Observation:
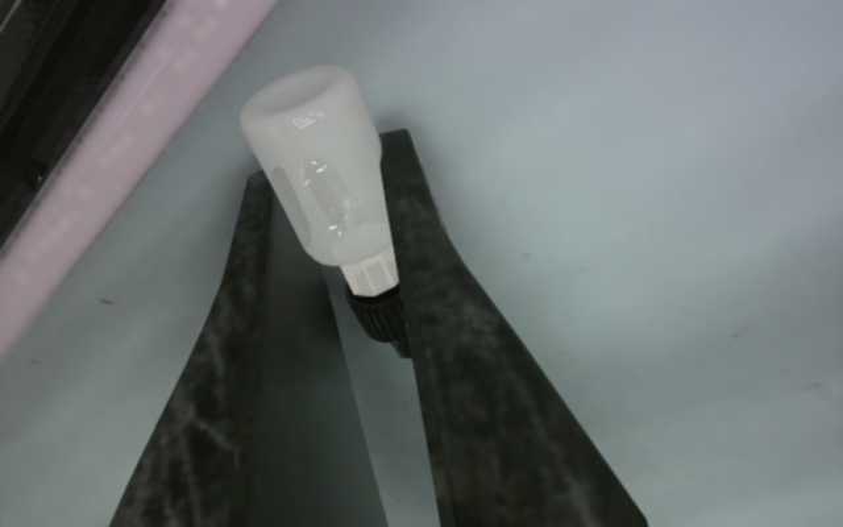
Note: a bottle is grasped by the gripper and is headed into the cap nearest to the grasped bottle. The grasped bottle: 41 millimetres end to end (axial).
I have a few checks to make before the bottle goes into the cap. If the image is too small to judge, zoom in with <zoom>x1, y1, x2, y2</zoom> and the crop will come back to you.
<zoom>170, 40, 520, 390</zoom>
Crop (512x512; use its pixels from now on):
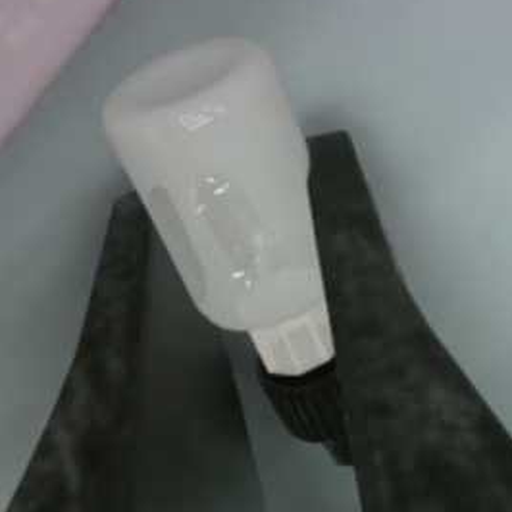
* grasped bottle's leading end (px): (302, 345)
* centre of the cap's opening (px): (305, 352)
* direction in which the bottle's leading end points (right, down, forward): [0.29, 0.75, 0.59]
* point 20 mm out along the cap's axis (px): (256, 248)
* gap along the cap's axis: 0.0066 m
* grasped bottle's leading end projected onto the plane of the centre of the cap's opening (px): (317, 377)
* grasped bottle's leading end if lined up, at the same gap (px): (290, 320)
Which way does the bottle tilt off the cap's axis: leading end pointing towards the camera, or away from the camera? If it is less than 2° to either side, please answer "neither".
towards
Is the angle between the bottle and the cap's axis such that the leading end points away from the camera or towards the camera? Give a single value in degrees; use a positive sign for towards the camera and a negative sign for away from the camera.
4
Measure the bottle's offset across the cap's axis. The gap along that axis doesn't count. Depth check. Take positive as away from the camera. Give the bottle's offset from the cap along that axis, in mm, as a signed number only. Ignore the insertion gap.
-6.3
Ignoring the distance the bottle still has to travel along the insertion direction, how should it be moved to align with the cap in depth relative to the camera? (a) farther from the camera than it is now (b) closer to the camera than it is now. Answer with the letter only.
a
